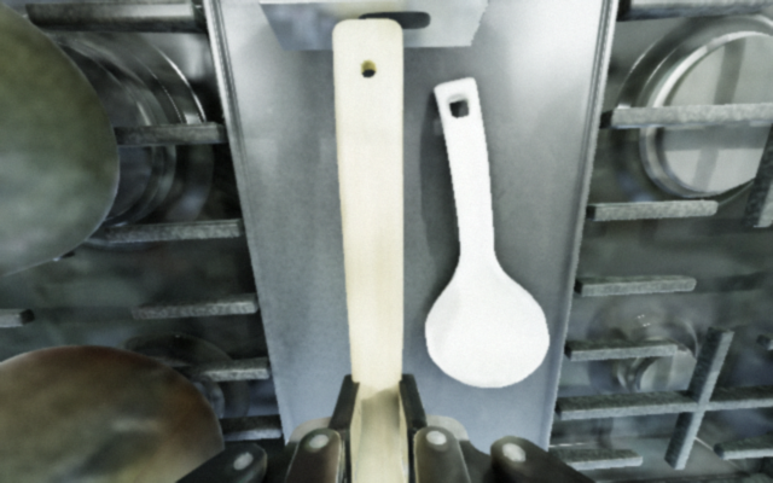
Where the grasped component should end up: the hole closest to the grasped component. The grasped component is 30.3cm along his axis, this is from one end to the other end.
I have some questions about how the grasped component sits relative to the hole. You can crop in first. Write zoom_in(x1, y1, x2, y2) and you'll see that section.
zoom_in(170, 0, 520, 350)
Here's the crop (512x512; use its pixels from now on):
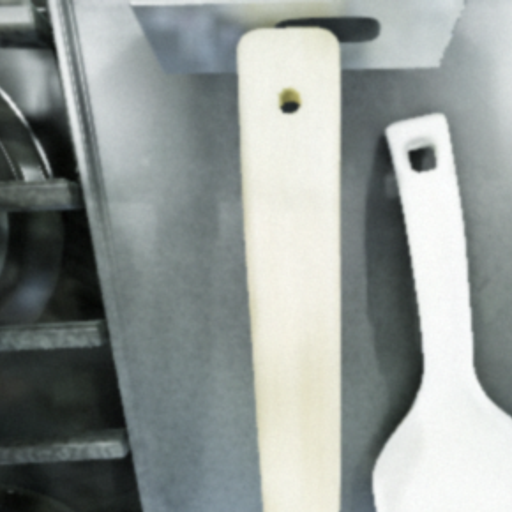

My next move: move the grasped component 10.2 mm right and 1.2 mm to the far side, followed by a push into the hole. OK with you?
Not yet. Tilt the grasped component's back end 5.6° to the near side, pivoting on its leading end. Then make that move, and guide it straight in.
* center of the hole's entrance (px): [327, 30]
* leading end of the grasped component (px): [288, 35]
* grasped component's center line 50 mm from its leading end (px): [295, 233]
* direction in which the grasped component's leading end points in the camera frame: [-0.03, -1.00, -0.06]
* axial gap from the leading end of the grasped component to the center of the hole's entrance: 2.0 mm
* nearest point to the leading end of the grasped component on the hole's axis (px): [327, 38]
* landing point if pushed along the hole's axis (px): [287, 28]
